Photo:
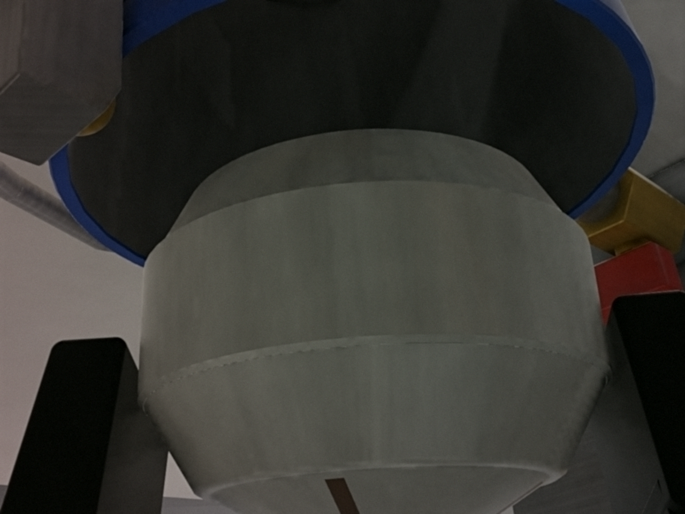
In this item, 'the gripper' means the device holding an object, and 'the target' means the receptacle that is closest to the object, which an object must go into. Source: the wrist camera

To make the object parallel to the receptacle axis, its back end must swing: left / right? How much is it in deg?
right, 3°

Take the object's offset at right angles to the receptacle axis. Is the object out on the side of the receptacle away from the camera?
No

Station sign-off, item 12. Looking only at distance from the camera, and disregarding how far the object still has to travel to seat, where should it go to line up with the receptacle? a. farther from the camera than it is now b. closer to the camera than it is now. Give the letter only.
a

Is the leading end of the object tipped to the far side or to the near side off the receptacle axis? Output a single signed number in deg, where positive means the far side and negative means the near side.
-4
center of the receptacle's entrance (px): (355,178)
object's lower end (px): (361,211)
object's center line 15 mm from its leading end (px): (370,346)
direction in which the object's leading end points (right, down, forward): [-0.05, -0.93, 0.37]
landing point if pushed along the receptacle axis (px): (355,165)
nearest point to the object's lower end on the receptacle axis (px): (361,223)
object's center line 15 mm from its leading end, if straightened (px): (378,342)
